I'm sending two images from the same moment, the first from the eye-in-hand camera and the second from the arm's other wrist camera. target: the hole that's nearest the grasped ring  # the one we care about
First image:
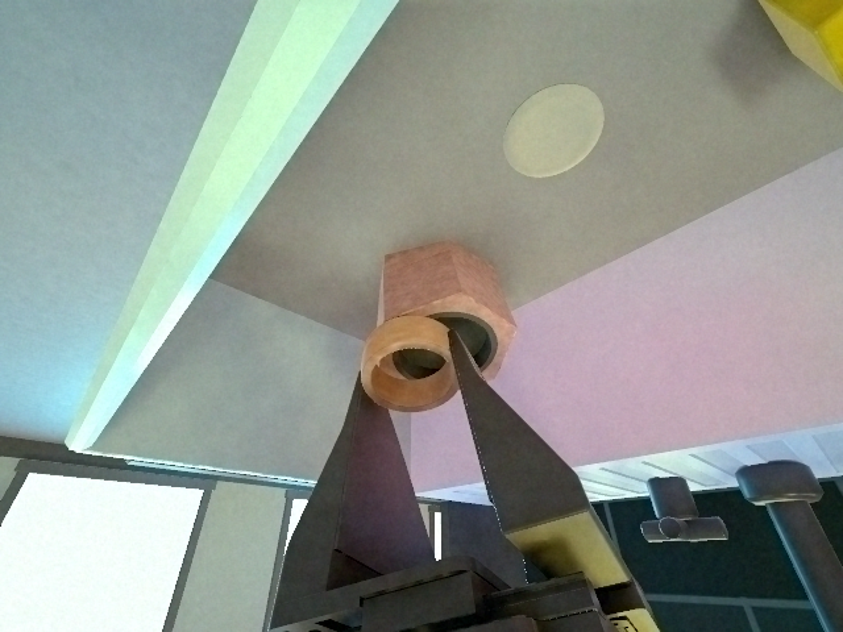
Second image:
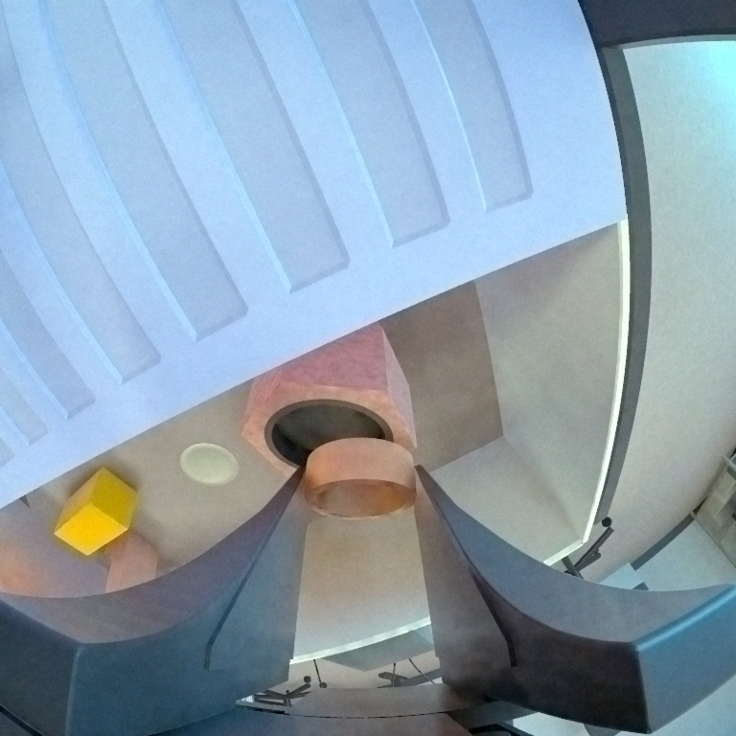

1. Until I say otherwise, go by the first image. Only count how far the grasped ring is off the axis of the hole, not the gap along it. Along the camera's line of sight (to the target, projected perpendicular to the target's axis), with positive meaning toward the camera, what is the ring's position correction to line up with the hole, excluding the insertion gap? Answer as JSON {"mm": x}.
{"mm": -5.7}

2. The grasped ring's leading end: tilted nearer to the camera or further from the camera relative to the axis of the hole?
further

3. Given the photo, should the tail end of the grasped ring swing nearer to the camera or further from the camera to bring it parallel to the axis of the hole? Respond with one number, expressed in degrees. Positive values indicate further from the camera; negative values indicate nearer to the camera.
4.3
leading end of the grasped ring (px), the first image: x=411, y=353
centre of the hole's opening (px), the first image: x=445, y=352
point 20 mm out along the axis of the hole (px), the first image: x=452, y=388
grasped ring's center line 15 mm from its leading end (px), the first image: x=412, y=378
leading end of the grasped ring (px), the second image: x=360, y=464
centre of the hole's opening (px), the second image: x=328, y=442
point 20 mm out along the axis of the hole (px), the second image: x=325, y=490
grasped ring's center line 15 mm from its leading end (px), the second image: x=360, y=500
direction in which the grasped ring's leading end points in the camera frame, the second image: [-0.02, -0.73, 0.68]
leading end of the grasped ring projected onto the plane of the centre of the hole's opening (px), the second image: x=360, y=458
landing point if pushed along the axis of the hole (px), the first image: x=411, y=348

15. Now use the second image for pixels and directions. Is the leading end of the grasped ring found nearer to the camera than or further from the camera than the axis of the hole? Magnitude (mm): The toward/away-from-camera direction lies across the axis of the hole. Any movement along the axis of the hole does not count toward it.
further, 10.1 mm
